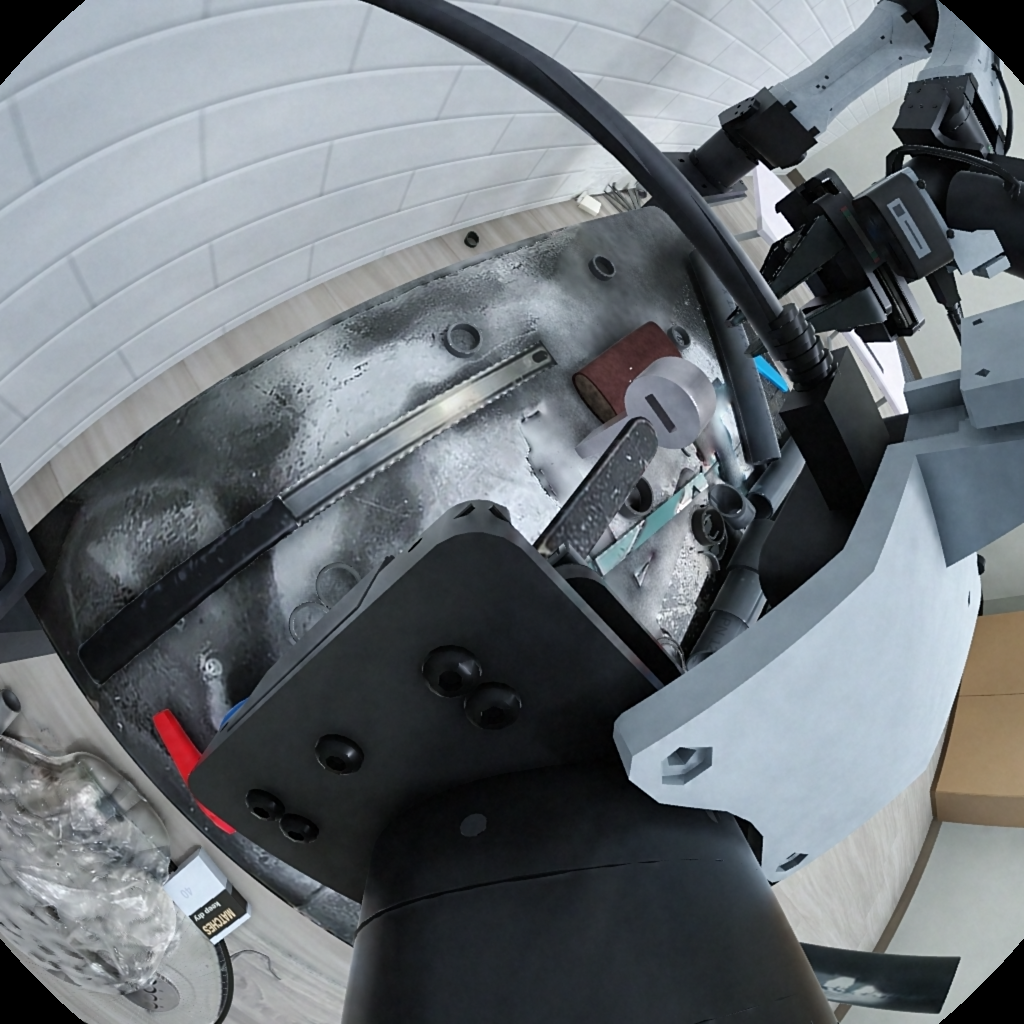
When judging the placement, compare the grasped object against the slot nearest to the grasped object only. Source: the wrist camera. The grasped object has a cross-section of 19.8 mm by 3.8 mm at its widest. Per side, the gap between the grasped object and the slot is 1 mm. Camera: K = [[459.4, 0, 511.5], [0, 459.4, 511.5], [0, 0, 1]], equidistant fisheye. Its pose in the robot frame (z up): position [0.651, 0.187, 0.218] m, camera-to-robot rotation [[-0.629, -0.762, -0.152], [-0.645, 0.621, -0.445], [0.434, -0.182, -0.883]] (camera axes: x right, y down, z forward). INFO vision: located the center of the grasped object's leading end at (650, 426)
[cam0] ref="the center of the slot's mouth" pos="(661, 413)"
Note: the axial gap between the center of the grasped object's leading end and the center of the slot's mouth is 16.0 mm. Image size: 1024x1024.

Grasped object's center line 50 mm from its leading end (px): (598, 499)
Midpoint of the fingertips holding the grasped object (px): (516, 607)
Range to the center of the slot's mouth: 22.7 cm
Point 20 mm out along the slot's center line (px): (641, 435)
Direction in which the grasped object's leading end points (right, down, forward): [0.58, -0.68, 0.46]
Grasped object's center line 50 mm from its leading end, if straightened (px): (589, 492)
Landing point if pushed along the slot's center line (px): (665, 409)
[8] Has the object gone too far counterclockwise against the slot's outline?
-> No
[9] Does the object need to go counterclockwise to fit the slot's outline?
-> Yes
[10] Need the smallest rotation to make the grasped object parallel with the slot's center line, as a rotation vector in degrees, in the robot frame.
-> [-2, 0, -5]
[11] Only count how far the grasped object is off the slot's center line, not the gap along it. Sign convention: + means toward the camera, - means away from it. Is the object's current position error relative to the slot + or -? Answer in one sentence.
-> The error is +.
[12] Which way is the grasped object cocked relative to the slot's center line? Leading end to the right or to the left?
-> Left
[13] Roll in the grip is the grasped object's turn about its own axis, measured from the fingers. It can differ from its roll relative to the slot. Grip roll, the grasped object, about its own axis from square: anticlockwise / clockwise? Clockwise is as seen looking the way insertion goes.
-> Clockwise
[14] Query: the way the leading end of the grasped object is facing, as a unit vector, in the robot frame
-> [0.08, -1.00, -0.03]
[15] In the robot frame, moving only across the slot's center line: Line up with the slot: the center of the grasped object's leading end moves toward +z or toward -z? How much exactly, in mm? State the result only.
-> -z, 4.0 mm
